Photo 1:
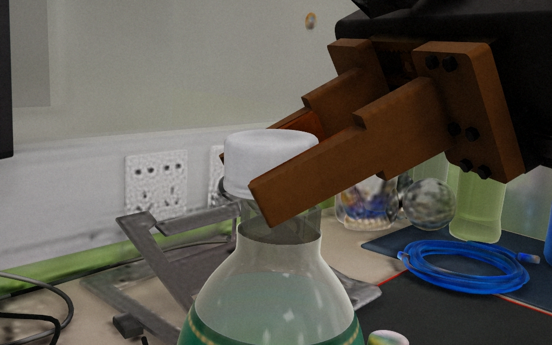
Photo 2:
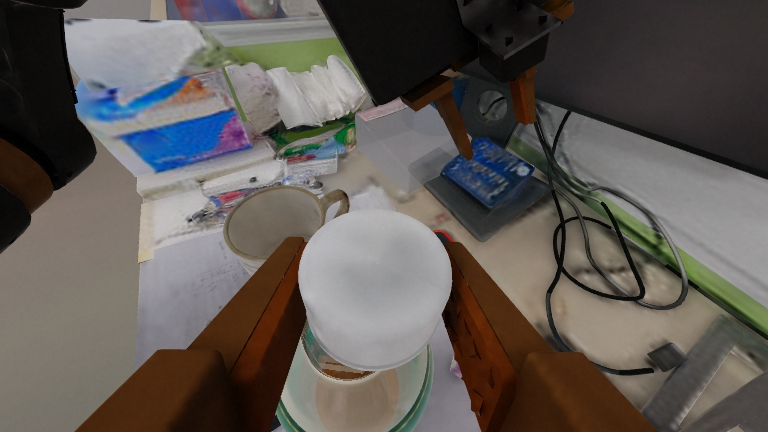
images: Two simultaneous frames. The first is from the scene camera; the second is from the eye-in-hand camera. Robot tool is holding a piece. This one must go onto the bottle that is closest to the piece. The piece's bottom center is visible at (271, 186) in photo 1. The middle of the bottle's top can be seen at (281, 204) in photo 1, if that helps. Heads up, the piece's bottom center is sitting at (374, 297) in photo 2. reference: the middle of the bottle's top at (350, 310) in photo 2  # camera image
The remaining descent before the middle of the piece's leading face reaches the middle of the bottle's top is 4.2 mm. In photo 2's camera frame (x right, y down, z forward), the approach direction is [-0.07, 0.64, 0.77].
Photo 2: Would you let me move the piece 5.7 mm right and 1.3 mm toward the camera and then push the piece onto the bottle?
Not yet. That move goes the wrong way. Swing the piece's back end 4° toward the camera, pivoting on its bottom. Move the piece 5.7 mm left and 1.3 mm toward the camera. Then guide it straight on.
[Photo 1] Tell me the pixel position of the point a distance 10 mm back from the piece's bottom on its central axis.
(271, 155)
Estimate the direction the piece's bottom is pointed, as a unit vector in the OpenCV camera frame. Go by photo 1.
[0.01, 0.97, 0.26]
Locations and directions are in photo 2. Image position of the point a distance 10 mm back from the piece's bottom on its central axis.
(375, 275)
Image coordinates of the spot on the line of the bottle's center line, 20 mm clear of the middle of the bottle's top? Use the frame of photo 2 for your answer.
(346, 271)
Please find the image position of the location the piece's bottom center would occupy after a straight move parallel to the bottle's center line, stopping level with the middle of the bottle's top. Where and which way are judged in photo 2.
(373, 304)
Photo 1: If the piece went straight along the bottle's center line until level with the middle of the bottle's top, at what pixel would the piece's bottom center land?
(270, 199)
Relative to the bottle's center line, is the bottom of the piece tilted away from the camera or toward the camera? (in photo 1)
Away
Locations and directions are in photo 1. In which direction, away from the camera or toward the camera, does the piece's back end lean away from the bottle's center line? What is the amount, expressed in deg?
2° toward
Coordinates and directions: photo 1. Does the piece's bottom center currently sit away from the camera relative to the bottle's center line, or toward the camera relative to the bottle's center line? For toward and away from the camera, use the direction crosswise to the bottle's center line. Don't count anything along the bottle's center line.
Away
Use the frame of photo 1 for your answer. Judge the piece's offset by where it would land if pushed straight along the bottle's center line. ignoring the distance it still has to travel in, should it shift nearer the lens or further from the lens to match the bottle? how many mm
nearer the lens, 4.9 mm
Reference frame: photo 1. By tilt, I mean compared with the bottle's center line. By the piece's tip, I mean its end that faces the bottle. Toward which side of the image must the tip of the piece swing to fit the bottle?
Left
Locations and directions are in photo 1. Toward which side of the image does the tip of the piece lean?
Right
